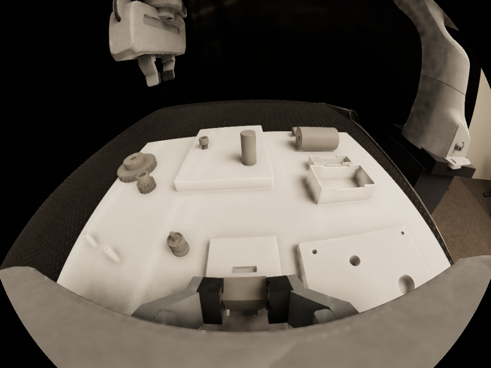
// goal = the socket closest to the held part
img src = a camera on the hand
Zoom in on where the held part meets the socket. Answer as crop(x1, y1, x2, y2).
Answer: crop(190, 268, 290, 368)
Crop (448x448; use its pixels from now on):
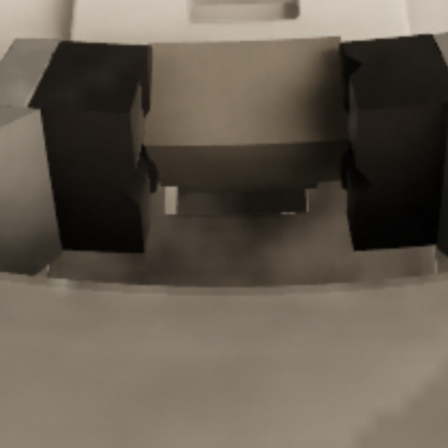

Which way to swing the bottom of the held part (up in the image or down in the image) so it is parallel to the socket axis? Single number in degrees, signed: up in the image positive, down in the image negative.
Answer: +4

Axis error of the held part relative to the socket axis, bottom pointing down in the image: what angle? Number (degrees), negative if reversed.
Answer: +4

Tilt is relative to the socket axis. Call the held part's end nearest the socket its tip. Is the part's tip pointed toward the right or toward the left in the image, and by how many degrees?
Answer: Toward the left, 2°

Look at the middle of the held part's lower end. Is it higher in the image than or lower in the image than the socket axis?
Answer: Higher

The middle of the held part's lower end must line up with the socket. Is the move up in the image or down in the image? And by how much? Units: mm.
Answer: 2 mm down

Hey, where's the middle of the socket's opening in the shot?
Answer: (236, 179)

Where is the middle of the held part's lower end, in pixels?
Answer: (251, 163)

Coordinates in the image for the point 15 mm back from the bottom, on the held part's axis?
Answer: (248, 125)

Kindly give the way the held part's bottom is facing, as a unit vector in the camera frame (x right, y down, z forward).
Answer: [0.02, 0.83, 0.56]

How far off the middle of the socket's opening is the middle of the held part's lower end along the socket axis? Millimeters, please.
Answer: Hard to tell from nearly end-on: roughly 0 to 10 mm. A side view would settle it.

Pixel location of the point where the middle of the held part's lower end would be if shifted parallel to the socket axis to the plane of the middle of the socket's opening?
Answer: (252, 167)
